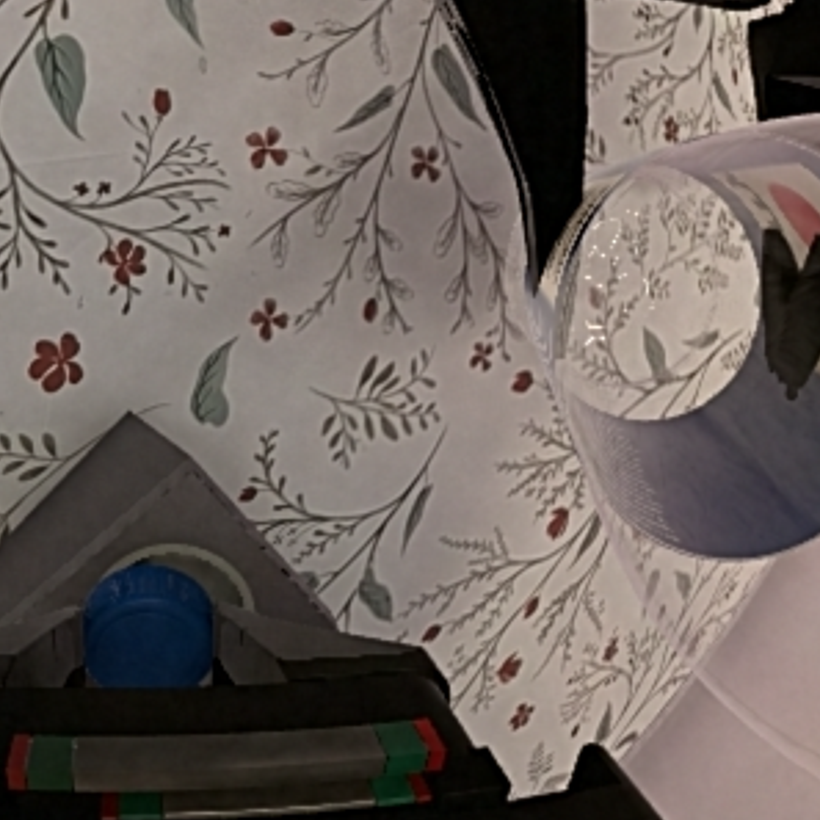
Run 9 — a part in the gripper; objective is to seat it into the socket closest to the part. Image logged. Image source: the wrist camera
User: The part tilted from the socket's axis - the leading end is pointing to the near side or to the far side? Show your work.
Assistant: Leading end at x=148, y=620
10 mm back along its center line: x=148, y=647
If it were straight, that would be at x=147, y=641
The difference has a component of 6.5 px to the far side
At about 4.04 px/mm, that's 6.5 / 4.04 = 1.6 mm
Its tail end leans asin(1.6 / 10) = 9° that way, so its leading end points to the near side
Answer: Near side

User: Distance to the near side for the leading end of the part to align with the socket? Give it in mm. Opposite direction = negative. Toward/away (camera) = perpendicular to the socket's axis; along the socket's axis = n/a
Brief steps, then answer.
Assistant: Leading end at x=148, y=620, socket at x=171, y=621
Gap along the axis ≈ 3.6 mm
Pushed straight in, it lands at x=149, y=613
Its miss has a component of 8.0 px to the near side
Scale that way ≈ 3.82 px/mm
Offset = 8.0 / 3.82 = 2.1 mm
Answer: -2.1

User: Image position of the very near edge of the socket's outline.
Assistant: x=173, y=553

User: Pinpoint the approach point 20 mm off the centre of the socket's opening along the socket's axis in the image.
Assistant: x=172, y=665

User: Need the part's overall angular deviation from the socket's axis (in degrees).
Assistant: 9
